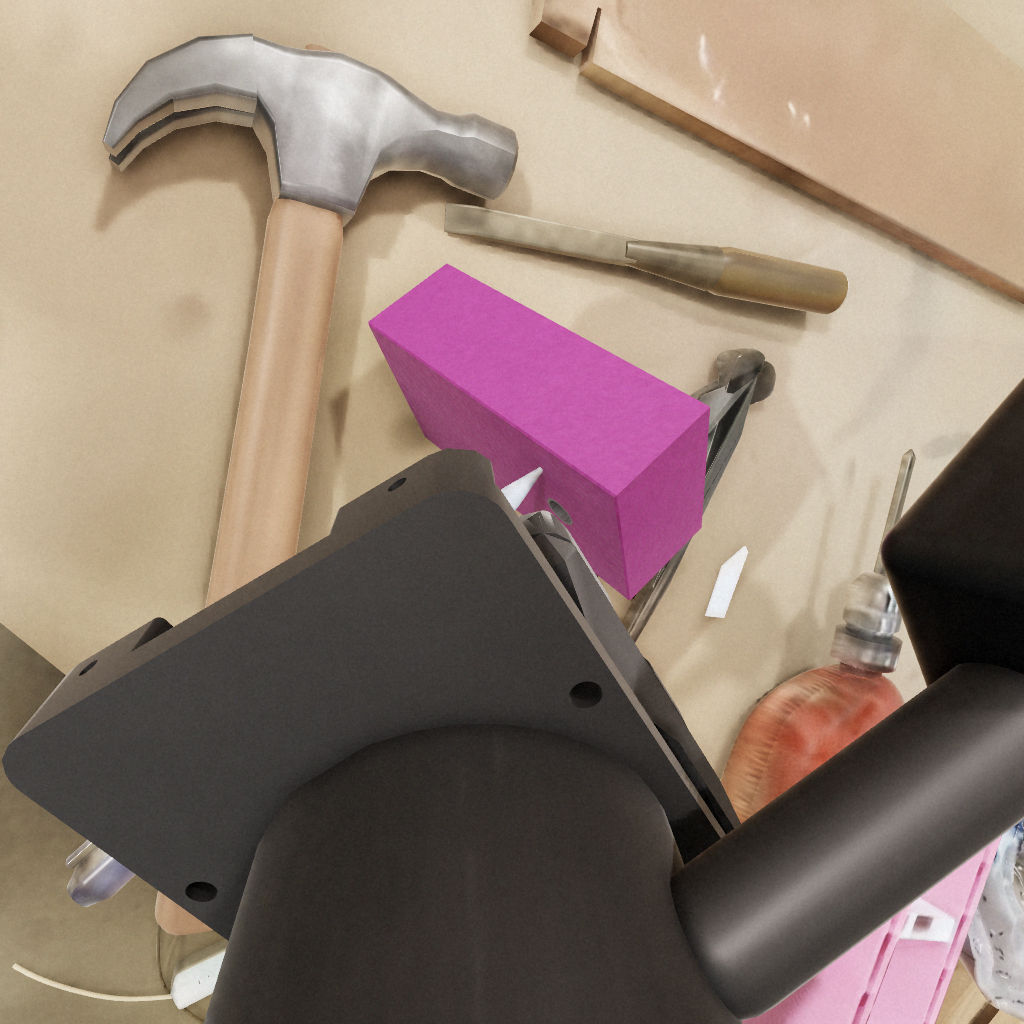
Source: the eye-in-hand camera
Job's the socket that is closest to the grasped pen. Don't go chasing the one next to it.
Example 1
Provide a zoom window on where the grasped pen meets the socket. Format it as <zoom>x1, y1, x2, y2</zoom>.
<zoom>460, 400, 650, 590</zoom>
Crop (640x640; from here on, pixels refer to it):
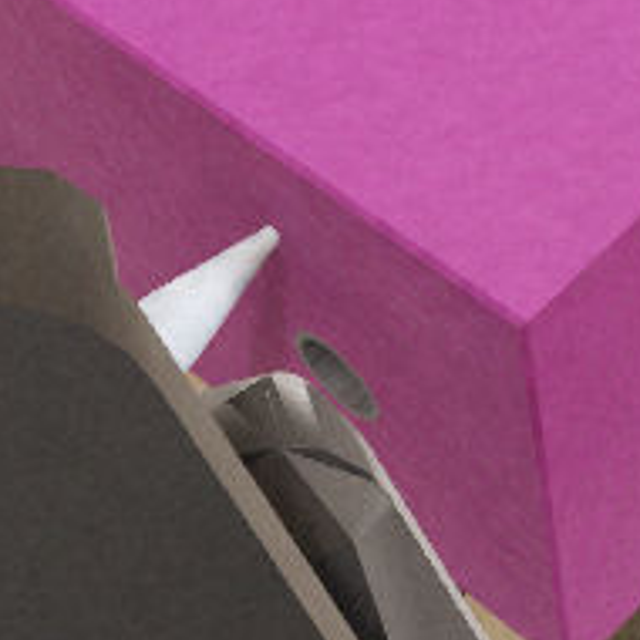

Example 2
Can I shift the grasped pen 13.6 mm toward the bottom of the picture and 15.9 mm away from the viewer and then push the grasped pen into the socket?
Not yet. Tilt the grasped pen's rear end 7° away from the viewer, pivoting on its leading end. Then make that move, and push it straight in.

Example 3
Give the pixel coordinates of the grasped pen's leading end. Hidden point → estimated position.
x=272, y=233

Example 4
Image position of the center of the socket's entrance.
x=336, y=376

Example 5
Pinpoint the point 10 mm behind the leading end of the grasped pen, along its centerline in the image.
x=196, y=304

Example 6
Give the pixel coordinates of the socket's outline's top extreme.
x=302, y=339

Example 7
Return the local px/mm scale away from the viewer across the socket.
3.2

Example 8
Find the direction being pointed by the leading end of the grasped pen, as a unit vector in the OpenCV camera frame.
[0.68, -0.64, 0.36]

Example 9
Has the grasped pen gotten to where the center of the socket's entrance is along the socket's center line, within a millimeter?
yes

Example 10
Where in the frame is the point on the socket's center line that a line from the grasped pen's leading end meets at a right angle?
x=333, y=379

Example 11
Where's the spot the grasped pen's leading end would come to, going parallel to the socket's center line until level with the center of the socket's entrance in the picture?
x=276, y=230

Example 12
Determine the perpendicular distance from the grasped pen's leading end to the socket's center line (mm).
20.9
